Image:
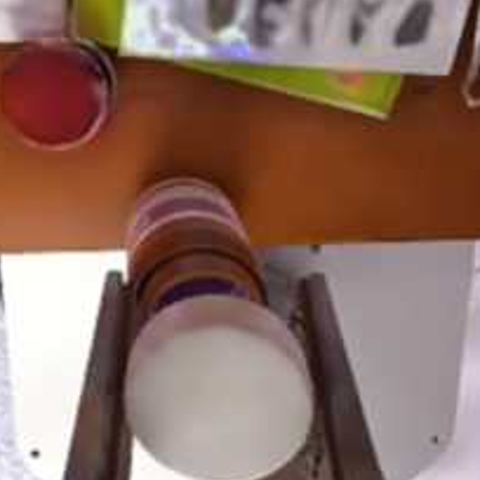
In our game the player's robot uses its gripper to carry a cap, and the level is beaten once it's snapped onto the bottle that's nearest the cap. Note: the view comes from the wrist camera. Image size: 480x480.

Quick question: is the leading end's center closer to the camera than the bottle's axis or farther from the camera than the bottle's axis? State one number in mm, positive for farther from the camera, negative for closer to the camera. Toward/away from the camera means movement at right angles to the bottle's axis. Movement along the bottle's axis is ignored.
-0.2

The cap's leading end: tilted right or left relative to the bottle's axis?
Right

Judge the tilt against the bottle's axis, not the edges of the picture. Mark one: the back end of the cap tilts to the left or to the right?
left

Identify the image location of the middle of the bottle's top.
(204, 330)

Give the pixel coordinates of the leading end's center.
(216, 374)

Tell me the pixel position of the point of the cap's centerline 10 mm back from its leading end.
(217, 405)

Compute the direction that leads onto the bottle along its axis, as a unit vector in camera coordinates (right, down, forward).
[-0.01, -0.25, 0.97]

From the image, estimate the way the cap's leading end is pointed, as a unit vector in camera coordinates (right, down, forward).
[0.09, -0.25, 0.96]

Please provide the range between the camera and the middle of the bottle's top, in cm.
15.2 cm

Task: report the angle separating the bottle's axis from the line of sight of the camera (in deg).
32

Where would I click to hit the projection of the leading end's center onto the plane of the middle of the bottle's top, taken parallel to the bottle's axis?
(206, 329)

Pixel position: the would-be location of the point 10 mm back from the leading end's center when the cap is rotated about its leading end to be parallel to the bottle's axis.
(223, 405)
